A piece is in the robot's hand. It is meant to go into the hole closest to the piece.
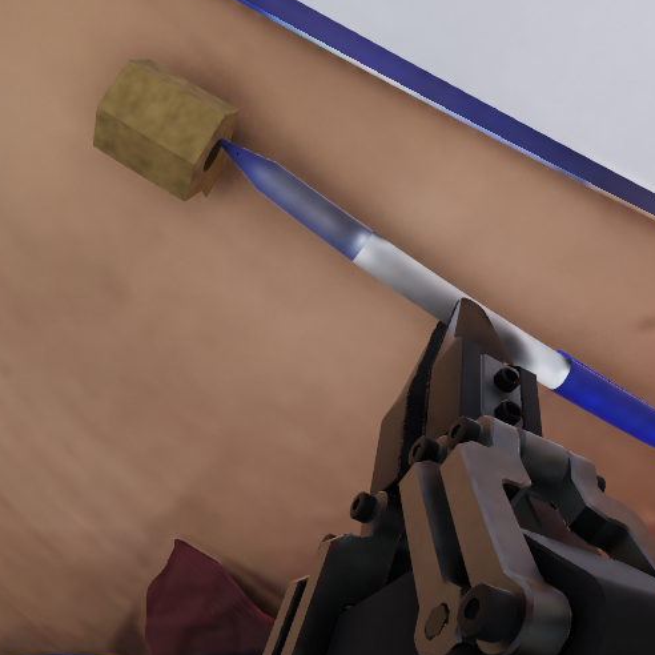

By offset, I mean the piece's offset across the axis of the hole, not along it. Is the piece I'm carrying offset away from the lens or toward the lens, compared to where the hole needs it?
It's offset toward the lens.
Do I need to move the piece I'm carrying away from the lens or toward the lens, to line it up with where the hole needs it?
I need to move it away from the lens.
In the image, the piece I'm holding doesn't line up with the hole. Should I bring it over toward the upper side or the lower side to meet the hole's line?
lower
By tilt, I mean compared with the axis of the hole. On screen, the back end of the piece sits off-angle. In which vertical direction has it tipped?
Down
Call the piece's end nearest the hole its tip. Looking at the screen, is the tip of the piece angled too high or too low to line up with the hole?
Too high
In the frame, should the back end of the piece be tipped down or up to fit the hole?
up
